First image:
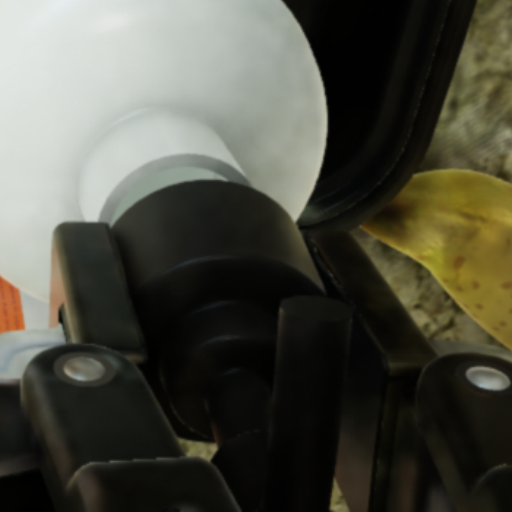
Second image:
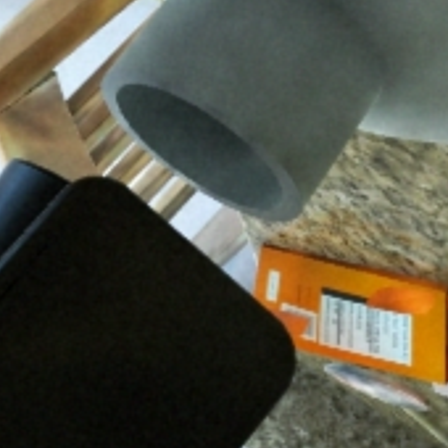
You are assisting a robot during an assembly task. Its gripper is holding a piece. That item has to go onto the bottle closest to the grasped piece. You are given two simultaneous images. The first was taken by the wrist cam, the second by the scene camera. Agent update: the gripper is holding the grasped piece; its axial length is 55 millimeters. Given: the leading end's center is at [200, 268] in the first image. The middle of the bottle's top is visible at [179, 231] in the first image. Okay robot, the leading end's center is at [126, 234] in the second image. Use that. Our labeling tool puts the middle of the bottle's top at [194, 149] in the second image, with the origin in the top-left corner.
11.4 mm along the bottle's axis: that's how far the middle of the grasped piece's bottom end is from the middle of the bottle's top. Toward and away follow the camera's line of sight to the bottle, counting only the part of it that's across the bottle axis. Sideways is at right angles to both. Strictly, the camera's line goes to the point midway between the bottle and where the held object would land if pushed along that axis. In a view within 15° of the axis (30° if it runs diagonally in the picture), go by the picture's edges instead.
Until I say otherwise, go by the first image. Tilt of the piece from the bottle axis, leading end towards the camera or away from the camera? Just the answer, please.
Towards
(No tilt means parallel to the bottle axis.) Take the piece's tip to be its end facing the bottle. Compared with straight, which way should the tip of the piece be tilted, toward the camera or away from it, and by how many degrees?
Away from the camera, 2°
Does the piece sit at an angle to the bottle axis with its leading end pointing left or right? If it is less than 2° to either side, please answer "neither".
Right
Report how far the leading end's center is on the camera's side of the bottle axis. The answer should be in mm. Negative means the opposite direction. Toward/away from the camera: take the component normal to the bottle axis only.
0.4
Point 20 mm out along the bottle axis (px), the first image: [218, 303]
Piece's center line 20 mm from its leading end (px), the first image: [227, 361]
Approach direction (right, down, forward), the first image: [-0.09, -0.35, 0.93]
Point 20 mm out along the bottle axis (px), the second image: [77, 306]
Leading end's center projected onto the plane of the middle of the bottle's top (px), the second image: [191, 147]
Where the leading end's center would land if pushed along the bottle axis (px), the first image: [179, 229]
